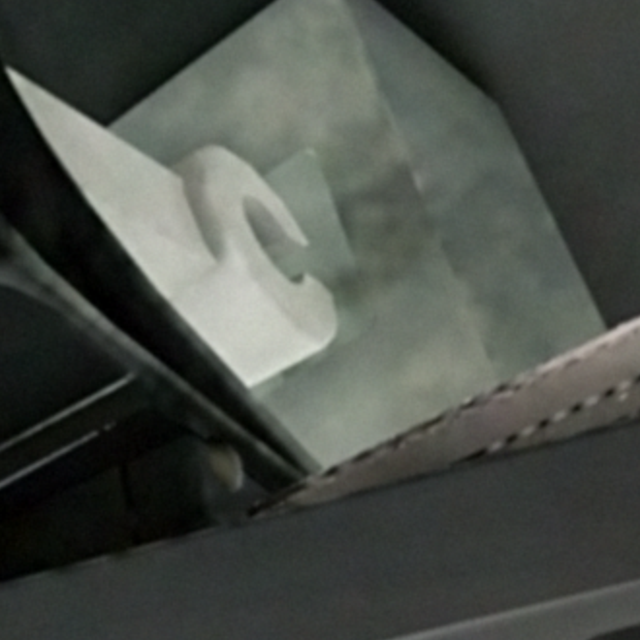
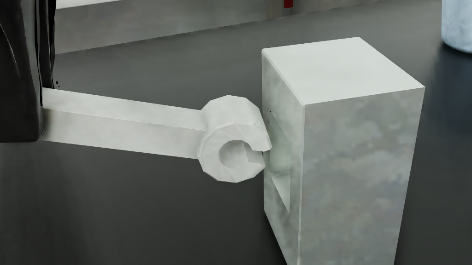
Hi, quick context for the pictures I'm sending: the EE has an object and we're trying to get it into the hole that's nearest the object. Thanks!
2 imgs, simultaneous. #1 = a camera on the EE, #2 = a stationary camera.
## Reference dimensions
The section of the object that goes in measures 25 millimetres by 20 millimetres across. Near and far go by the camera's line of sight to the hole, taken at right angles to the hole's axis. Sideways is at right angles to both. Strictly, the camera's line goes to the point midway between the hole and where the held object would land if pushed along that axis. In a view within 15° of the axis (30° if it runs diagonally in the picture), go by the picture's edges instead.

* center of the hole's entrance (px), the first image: (256,285)
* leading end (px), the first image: (249,312)
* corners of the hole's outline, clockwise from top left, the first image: (154,252), (311,142), (377,324), (199,435)
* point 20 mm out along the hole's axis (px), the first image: (148,208)
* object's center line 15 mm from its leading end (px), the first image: (184,275)
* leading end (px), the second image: (264,143)
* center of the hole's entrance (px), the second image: (279,161)
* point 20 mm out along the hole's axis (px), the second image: (226,170)
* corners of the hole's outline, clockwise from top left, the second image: (269,109), (290,144), (289,215), (270,174)
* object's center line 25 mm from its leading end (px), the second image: (196,133)
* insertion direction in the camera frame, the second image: [0.98, -0.15, 0.16]
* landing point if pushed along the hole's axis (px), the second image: (278,140)
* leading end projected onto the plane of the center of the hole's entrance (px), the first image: (278,332)

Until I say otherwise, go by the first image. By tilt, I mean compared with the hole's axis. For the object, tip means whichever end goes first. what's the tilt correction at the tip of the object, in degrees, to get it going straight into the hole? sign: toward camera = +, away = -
+16°

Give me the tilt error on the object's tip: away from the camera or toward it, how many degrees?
Away from the camera, 16°

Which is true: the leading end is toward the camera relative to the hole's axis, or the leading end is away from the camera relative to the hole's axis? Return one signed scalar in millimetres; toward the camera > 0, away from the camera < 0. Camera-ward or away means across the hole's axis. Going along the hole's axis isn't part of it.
+7.9

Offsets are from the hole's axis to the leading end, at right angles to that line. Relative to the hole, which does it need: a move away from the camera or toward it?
away

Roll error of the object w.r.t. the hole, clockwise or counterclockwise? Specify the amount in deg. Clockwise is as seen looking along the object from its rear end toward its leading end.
1° clockwise

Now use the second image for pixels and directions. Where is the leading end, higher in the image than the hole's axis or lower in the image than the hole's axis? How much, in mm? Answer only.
7.5 mm higher

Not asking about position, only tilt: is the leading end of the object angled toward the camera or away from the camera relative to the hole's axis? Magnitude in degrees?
5° away

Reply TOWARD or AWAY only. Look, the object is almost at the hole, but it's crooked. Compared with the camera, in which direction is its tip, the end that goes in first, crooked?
AWAY
